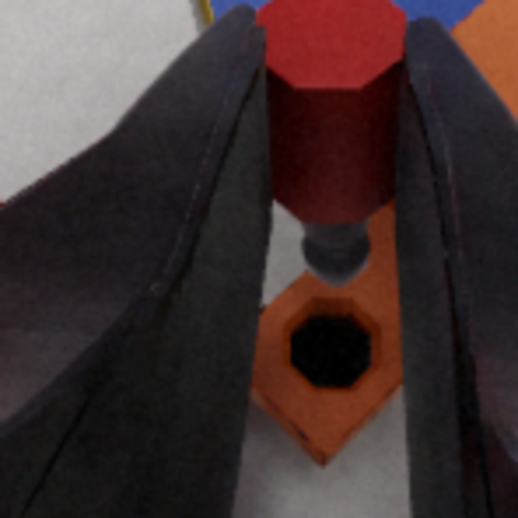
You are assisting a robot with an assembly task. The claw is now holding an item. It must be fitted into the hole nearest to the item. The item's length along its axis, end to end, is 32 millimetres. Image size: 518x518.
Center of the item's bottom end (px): (337, 278)
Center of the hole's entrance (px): (332, 344)
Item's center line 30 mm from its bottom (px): (330, 44)
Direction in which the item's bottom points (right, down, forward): [0.01, 0.77, 0.64]
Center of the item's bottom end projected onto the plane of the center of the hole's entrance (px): (329, 321)

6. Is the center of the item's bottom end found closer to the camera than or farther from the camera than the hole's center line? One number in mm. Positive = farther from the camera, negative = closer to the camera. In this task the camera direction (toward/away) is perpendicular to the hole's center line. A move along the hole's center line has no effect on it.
2

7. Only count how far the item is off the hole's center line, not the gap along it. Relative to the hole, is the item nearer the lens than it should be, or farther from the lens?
Farther

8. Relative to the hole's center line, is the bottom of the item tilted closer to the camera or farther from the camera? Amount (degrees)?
Closer, 11°

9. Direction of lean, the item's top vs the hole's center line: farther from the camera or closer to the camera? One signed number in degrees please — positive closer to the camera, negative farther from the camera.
-11

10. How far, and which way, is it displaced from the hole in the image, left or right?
1 mm left

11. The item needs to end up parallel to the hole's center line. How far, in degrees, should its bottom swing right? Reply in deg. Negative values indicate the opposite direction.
-7

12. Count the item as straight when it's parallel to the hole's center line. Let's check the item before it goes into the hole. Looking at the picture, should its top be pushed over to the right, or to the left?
Right
